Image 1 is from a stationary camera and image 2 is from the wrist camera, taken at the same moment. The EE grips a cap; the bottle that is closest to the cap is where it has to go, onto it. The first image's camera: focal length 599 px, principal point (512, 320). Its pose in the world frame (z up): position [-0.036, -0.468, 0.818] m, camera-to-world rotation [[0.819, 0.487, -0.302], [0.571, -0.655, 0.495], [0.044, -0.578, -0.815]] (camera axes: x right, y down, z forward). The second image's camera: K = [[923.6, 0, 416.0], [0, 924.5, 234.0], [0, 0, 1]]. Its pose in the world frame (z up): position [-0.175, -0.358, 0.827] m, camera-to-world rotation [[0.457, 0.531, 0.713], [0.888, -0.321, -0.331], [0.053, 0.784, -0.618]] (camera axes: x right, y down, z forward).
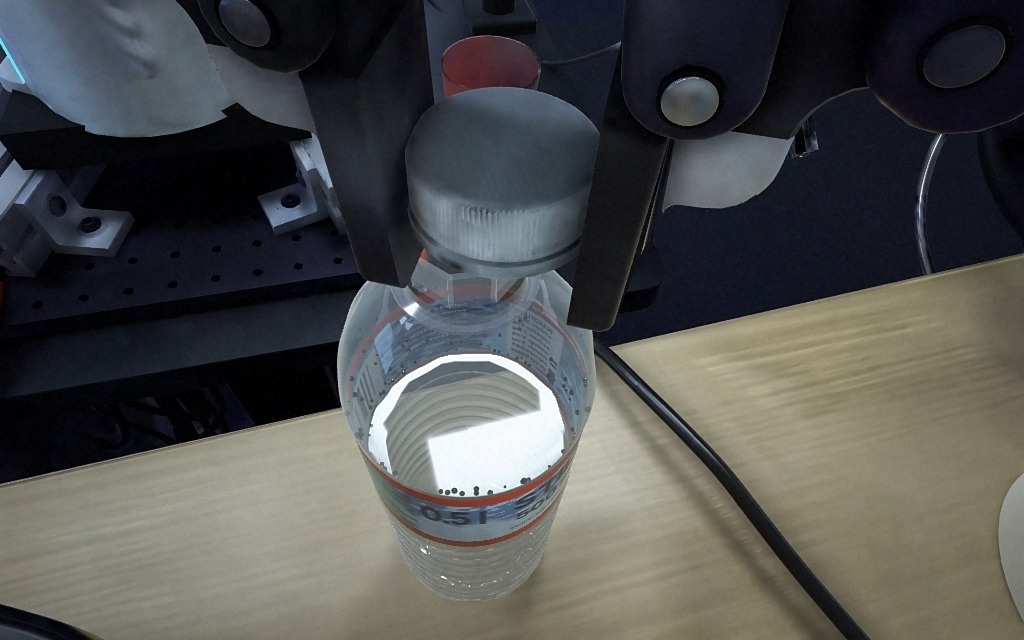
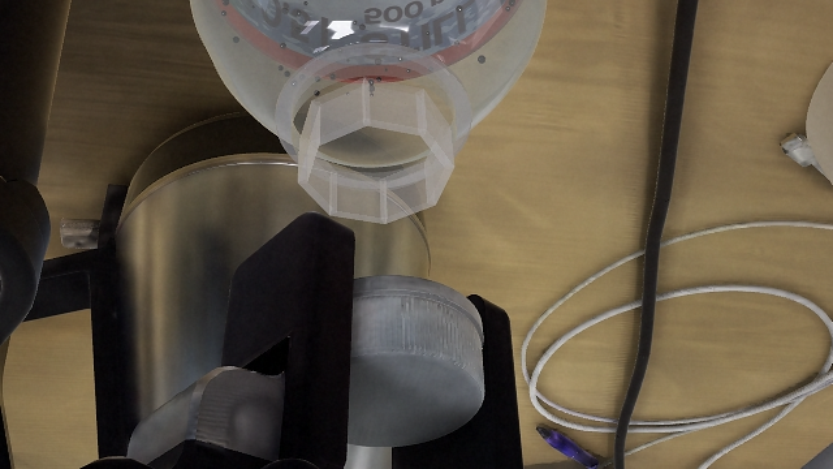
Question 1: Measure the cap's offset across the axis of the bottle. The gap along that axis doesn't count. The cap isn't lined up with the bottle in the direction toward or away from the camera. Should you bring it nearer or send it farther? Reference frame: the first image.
Farther

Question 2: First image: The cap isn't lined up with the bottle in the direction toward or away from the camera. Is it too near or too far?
Too near

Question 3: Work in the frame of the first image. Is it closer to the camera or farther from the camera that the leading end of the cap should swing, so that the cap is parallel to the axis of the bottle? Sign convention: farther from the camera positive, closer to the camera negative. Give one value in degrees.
1
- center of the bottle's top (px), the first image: (464, 233)
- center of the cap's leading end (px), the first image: (503, 207)
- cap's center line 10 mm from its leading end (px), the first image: (505, 154)
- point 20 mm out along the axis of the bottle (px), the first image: (461, 147)
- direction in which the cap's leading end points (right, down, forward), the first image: [-0.03, 0.59, 0.80]
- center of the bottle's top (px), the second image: (376, 175)
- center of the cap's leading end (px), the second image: (385, 332)
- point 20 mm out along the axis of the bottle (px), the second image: (379, 285)
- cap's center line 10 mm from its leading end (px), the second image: (387, 391)
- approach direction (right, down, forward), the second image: [-0.05, -0.78, 0.62]
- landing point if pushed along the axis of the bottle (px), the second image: (381, 233)
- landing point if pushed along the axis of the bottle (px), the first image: (500, 285)
